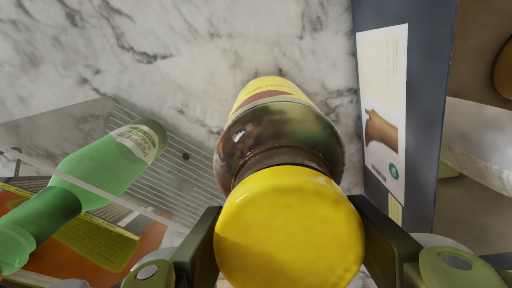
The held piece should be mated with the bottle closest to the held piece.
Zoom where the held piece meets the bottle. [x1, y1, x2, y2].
[180, 70, 390, 280]
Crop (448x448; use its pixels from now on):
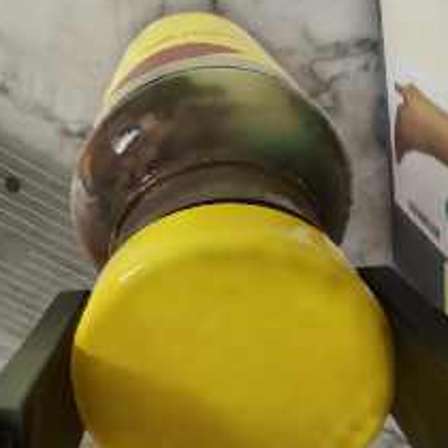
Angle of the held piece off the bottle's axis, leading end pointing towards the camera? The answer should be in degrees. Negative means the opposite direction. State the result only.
-10.3
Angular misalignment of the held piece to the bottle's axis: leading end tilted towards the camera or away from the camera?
Away
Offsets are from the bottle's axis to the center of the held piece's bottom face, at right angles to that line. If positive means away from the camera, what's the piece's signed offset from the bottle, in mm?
+3.1 mm
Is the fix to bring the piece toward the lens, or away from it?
Toward the lens, 3.1 mm.
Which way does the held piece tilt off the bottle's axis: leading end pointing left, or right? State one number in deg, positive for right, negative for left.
0.2
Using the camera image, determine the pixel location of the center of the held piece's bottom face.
(224, 332)
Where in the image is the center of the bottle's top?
(223, 297)
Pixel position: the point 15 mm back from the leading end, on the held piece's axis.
(232, 390)
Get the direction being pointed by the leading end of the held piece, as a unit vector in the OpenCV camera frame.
[0.05, -0.26, 0.96]
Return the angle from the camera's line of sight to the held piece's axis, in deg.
37.7°
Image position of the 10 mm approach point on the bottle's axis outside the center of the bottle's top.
(229, 334)
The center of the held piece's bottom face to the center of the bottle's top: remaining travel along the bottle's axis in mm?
6.5 mm
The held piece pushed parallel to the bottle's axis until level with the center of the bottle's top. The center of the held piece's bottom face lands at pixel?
(220, 308)
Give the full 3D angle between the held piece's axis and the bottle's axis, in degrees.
10.4°
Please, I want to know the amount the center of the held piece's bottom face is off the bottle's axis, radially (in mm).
3.3 mm
